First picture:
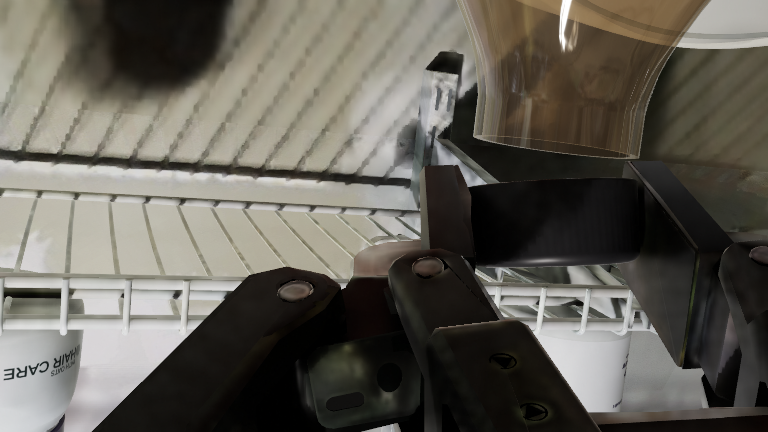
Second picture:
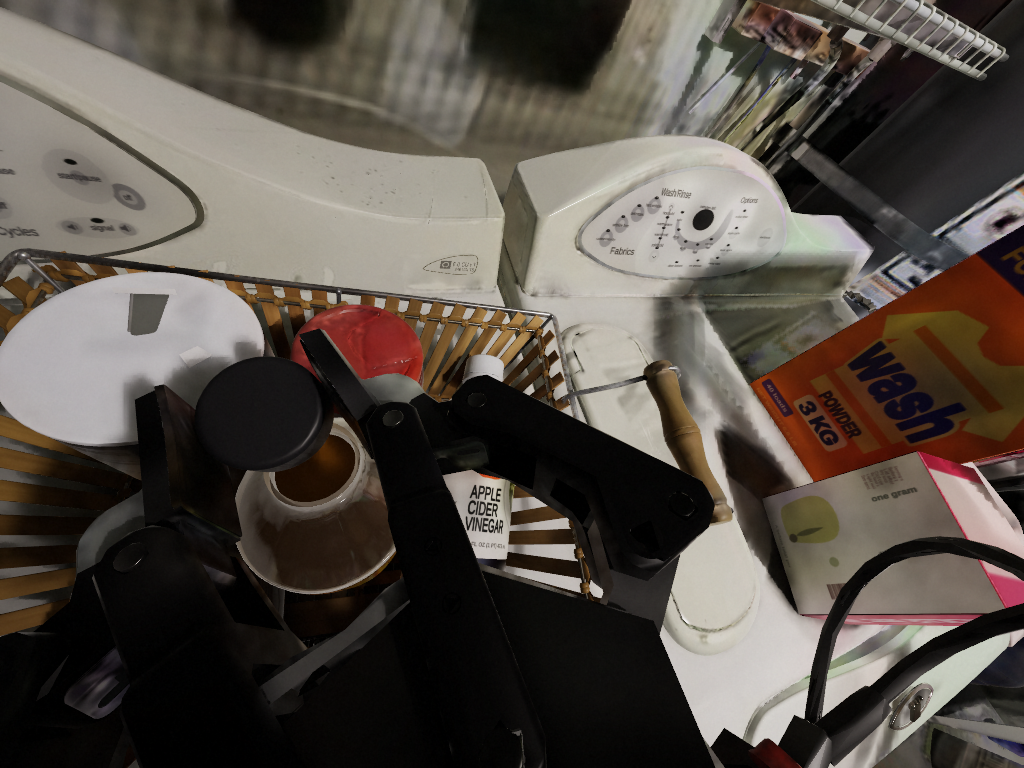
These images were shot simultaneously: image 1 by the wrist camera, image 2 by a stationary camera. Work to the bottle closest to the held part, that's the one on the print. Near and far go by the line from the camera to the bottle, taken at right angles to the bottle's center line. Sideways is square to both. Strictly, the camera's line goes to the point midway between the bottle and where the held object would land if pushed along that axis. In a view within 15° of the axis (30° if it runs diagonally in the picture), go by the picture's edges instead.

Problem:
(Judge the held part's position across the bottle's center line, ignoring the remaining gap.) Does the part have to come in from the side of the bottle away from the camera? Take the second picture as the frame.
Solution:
Yes

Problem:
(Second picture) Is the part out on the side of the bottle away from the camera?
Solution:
Yes

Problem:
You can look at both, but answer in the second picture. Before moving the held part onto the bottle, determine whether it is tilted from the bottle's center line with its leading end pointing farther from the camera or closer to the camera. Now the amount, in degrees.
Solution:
12° farther

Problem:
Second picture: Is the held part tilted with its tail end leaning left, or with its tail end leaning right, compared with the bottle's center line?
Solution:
left

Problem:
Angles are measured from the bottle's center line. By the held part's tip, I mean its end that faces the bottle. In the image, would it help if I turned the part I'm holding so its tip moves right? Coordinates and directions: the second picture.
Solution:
No
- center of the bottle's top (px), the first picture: [555, 146]
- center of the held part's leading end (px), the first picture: [549, 184]
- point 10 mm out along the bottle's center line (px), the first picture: [546, 208]
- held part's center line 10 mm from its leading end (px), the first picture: [551, 241]
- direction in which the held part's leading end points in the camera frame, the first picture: [-0.04, -1.00, 0.03]
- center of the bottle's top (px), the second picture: [313, 461]
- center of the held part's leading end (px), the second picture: [278, 418]
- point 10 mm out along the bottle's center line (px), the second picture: [308, 450]
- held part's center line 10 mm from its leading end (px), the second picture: [266, 411]
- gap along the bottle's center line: 7.6 mm
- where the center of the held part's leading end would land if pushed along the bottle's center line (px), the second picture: [283, 428]
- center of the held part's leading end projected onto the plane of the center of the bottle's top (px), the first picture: [555, 141]

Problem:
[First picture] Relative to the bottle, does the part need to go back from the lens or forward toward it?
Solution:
Forward toward the lens, 14.1 mm.

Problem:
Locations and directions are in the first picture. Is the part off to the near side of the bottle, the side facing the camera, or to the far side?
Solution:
far
